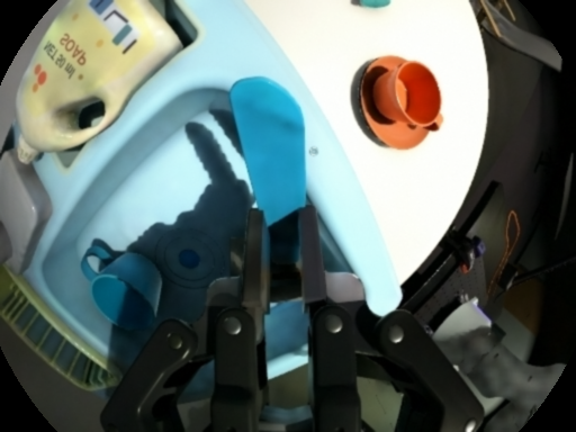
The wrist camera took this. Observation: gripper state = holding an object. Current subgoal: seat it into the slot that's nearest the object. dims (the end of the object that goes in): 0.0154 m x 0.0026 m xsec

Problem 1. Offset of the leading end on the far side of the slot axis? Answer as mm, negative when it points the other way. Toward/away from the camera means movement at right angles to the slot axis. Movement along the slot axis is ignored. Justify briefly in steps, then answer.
Leading end at (286, 262), slot at (286, 275)
Gap along the axis ≈ 2.4 mm
Pushed straight in, it lands at (285, 264)
Its miss has a component of 10.9 px away from the camera
Scale that way ≈ 1.49 px/mm
Offset = 10.9 / 1.49 = 7.3 mm
Answer: +7.3

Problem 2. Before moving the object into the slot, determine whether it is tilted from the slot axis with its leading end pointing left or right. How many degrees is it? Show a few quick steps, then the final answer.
Leading end at (286, 262)
50 mm back along its center line: (279, 215)
If it were straight, that would be at (303, 206)
The difference has a component of 20.2 px left
At about 2.49 px/mm, that's 20.2 / 2.49 = 8.1 mm
Its tail end leans asin(8.1 / 50) = 9° that way, so its leading end points right
Answer: right, 9°

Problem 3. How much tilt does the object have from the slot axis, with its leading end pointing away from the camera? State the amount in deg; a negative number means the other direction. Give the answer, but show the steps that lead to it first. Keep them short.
Leading end at (286, 262)
50 mm back along its center line: (279, 215)
If it were straight, that would be at (303, 206)
The difference has a component of 14.2 px toward the camera
At about 1.86 px/mm, that's 14.2 / 1.86 = 7.6 mm
Its tail end leans asin(7.6 / 50) = 9° that way, so its leading end points away from the camera
Answer: +9

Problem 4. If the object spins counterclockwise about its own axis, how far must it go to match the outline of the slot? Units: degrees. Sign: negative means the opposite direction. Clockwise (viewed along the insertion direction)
+5
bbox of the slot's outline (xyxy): [271, 271, 301, 280]
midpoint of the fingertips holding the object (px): (283, 220)
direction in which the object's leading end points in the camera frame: [0.05, 0.56, 0.83]
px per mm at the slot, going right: 1.7
